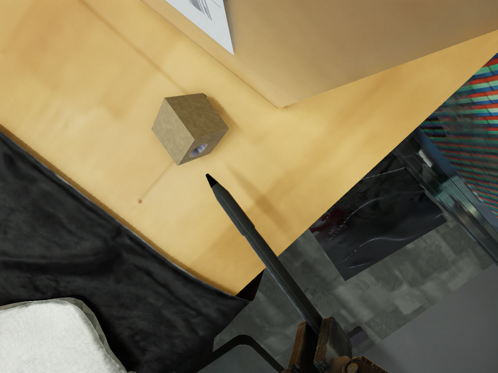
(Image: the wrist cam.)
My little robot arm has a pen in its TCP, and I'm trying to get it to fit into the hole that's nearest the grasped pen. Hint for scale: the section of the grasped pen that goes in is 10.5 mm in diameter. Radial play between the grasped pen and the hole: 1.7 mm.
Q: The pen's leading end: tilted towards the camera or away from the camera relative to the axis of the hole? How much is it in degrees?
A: 0°

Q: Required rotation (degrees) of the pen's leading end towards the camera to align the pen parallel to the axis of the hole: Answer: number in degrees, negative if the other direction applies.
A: 0

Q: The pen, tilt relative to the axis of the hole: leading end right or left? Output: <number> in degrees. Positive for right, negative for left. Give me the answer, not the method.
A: -1

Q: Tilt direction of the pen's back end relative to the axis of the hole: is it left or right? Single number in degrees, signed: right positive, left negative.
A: 1

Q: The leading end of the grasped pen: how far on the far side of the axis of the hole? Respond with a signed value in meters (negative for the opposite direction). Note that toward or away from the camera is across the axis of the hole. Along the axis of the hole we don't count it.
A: -0.003

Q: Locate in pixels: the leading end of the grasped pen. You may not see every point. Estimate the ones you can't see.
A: (206, 174)

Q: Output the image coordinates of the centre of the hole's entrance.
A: (198, 150)

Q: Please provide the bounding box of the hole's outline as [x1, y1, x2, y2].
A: [189, 144, 206, 156]

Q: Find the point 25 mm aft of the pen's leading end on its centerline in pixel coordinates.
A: (228, 203)

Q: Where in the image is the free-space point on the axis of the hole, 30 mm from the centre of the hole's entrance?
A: (222, 184)

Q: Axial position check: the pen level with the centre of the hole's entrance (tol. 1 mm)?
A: no

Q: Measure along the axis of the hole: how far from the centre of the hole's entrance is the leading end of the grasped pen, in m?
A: 0.018 m

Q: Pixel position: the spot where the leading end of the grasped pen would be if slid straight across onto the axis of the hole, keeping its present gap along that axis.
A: (213, 170)

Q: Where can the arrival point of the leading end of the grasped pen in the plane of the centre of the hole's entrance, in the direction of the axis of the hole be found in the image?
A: (191, 153)
